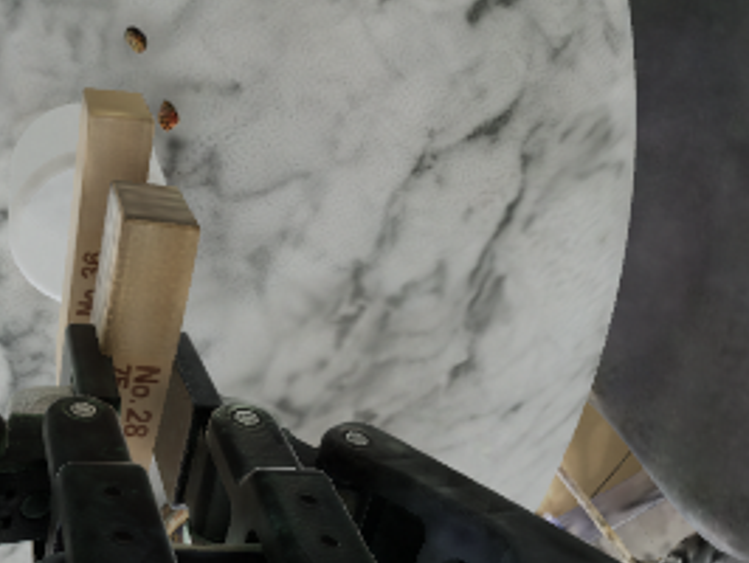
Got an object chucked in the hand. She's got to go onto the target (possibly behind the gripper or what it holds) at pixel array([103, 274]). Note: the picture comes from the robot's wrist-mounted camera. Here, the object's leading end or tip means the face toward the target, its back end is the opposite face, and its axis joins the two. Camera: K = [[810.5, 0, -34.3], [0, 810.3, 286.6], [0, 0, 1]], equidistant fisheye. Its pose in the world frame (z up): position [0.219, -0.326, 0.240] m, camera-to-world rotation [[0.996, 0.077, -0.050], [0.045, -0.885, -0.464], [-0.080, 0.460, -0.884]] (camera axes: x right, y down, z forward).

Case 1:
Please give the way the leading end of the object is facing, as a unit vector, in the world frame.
[0.00, -0.05, -1.00]

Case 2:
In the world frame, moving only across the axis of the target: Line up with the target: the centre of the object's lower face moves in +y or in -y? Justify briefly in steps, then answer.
Move right ≈ -0.9 mm, along [0.96, 0.27, 0.00]
Move away from the camera ≈ -11.3 mm, along [0.27, -0.96, 0.00]
y: -0.9 × 0.27 + -11.3 × -0.96 = 10.6 mm
Final answer: +y

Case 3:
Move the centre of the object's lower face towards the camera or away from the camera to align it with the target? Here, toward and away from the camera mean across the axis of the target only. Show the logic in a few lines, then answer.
Leading end at (118, 342), target at (103, 274)
Gap along the axis ≈ 12.1 mm
Pushed straight on, it lands at (114, 315)
Its miss has a component of 42.8 px away from the camera
Scale that way ≈ 3.78 px/mm
Offset = 42.8 / 3.78 = 11.3 mm
Final answer: towards

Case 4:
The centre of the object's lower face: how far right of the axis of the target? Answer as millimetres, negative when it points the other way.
0.9

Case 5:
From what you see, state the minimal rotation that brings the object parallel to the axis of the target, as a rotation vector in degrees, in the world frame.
[3, 0, 0]

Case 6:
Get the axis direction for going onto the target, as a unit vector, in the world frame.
[0.00, 0.00, -1.00]

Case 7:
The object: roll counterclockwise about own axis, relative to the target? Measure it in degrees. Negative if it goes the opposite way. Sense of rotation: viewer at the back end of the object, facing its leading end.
-1

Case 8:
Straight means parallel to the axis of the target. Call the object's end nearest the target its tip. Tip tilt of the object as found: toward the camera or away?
As found, the tip is tilted 3° away from the camera.

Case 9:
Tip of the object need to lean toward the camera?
Yes
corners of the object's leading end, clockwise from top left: (110, 177), (179, 185), (122, 477), (64, 473)
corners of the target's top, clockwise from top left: (87, 111), (158, 118), (114, 409), (54, 405)
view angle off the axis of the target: 27°
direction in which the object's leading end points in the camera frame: [0.07, -0.41, 0.91]
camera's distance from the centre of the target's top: 18.7 cm
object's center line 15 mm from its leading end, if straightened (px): (124, 379)
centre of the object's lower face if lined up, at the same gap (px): (107, 299)
